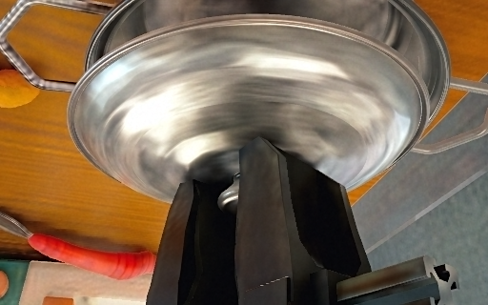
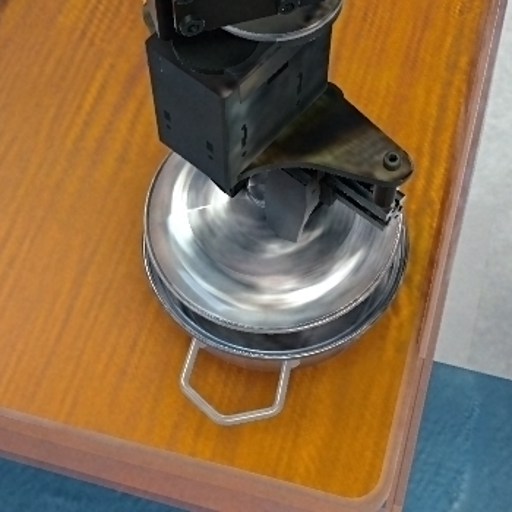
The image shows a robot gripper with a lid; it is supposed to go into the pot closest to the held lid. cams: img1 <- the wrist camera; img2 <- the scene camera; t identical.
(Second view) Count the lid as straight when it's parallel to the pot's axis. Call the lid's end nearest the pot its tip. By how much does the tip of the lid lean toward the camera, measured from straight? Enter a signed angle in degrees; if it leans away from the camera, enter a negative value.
-3°

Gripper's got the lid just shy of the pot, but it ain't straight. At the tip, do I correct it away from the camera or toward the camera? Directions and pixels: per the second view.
Toward

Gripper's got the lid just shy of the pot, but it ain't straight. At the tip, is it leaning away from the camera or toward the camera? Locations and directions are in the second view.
Away

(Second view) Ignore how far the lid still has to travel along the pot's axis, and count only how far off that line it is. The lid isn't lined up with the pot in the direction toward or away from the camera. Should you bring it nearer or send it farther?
Nearer

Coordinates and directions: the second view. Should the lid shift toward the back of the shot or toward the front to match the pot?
Toward the front

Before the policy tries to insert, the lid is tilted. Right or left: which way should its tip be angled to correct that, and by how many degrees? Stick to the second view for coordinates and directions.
Left, 3 degrees
